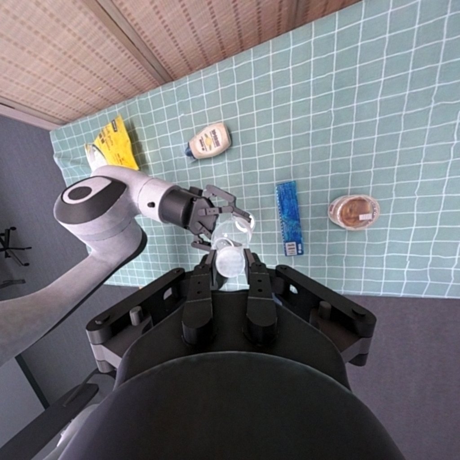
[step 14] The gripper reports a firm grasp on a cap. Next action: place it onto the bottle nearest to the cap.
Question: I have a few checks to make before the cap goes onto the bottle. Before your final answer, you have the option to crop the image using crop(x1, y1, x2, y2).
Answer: crop(200, 210, 300, 310)
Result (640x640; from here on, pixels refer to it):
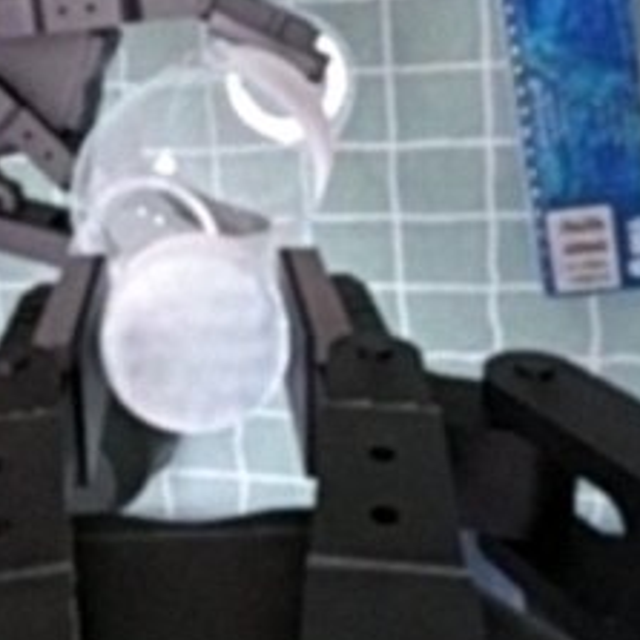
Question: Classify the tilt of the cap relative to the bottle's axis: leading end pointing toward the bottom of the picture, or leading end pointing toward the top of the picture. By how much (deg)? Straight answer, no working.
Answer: down, 4.7°
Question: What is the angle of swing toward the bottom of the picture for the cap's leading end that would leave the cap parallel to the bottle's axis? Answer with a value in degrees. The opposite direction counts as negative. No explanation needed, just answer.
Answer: -4.7
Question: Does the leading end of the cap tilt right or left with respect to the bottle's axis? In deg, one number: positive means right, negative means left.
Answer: -14.9
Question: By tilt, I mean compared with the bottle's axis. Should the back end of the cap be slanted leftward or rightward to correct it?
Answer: It should be slanted leftward.
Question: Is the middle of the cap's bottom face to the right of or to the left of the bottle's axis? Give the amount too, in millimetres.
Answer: right, 18.2 mm
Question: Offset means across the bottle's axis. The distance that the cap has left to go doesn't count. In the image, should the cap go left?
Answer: Yes
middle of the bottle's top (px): (129, 270)
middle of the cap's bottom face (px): (194, 316)
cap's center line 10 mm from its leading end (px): (194, 338)
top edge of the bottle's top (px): (128, 207)
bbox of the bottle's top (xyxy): [67, 207, 193, 331]
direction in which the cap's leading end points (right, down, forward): [-0.01, -0.15, 0.99]
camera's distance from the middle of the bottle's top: 18.3 cm
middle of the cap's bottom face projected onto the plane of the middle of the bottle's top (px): (218, 273)
